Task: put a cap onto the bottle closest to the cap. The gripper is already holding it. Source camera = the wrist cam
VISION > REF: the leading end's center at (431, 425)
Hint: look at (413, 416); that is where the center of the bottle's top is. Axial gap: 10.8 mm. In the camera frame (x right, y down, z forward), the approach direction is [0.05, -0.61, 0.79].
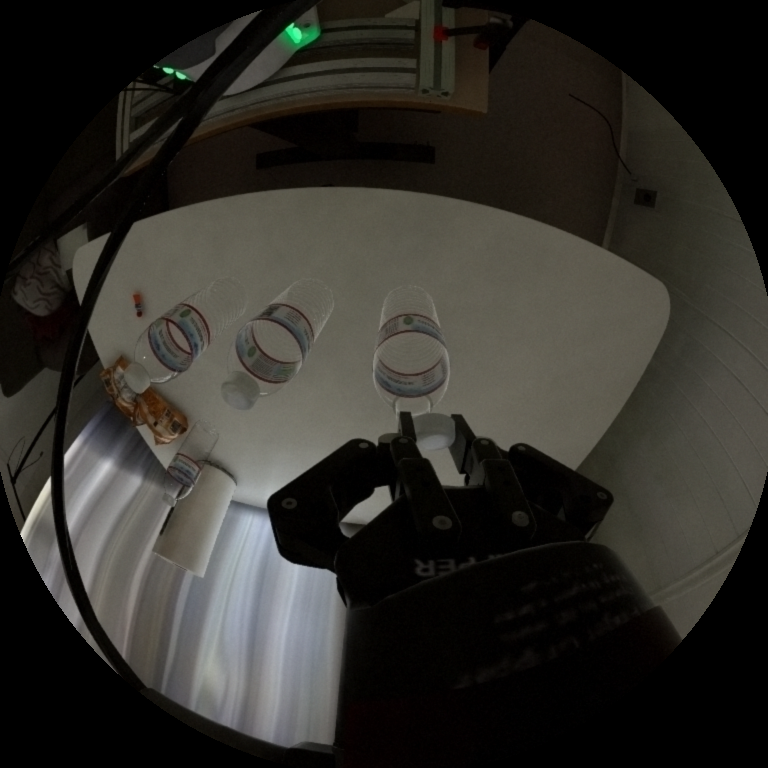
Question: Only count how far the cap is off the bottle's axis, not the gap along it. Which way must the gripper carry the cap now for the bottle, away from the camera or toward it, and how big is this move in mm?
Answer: Away from the camera, 2 mm.
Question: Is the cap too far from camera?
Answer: No
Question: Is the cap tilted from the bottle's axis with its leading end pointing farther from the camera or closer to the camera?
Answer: closer
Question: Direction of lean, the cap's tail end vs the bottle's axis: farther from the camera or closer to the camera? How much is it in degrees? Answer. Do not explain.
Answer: farther, 14°
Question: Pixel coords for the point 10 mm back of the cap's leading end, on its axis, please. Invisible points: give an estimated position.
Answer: (432, 439)
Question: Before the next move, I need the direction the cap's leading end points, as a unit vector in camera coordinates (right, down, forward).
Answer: [0.05, -0.78, 0.62]
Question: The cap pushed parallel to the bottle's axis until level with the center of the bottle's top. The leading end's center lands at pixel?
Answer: (430, 412)
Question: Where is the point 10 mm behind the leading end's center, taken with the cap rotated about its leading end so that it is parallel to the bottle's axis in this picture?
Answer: (432, 437)
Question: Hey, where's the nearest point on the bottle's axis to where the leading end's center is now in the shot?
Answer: (413, 429)
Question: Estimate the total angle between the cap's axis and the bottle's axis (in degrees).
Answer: 14°
